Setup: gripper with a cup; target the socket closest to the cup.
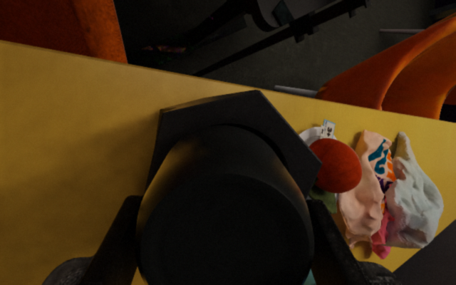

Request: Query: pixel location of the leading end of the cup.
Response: [222, 186]
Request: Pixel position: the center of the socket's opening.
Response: [229, 181]
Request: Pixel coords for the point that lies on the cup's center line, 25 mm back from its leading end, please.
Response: [222, 201]
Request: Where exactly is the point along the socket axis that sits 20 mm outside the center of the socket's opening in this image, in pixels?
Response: [228, 195]
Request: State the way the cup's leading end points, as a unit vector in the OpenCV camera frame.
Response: [-0.03, -0.11, 0.99]
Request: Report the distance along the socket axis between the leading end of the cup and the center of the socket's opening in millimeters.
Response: 8.8 mm
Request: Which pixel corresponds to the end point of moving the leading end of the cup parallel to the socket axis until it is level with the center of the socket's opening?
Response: [223, 180]
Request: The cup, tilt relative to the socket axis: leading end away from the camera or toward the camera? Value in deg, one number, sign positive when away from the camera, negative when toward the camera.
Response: 9
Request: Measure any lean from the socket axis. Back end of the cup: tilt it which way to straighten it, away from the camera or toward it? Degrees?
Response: Away from the camera, 9°
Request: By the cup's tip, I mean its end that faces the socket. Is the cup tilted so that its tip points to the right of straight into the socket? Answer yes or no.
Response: no
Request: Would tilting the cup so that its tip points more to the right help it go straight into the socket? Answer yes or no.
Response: yes
